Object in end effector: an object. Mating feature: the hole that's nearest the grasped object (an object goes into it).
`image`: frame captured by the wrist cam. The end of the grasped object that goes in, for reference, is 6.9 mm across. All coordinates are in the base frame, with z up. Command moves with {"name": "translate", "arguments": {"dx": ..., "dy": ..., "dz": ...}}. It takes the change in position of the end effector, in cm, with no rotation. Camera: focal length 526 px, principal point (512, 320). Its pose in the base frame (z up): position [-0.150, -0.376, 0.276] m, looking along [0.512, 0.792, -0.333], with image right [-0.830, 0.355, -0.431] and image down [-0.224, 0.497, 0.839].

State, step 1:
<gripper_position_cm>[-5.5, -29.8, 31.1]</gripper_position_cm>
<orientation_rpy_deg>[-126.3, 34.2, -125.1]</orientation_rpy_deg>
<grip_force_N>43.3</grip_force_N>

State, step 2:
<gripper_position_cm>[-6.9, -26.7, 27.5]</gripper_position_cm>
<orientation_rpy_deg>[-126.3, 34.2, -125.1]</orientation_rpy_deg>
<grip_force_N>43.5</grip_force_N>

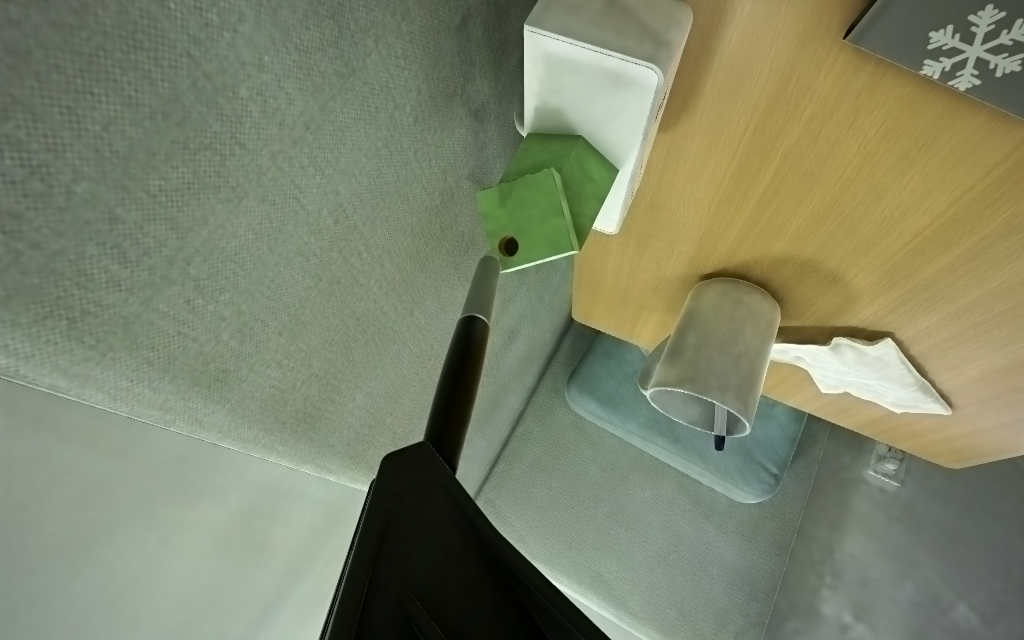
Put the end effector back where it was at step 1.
{"name": "translate", "arguments": {"dx": 1.4, "dy": -3.1, "dz": 3.6}}
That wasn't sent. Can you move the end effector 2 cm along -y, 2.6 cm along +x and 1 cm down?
{"name": "translate", "arguments": {"dx": 2.6, "dy": -2.0, "dz": -1.0}}
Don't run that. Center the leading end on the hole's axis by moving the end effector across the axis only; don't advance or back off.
{"name": "translate", "arguments": {"dx": -0.2, "dy": 0.0, "dz": -0.2}}
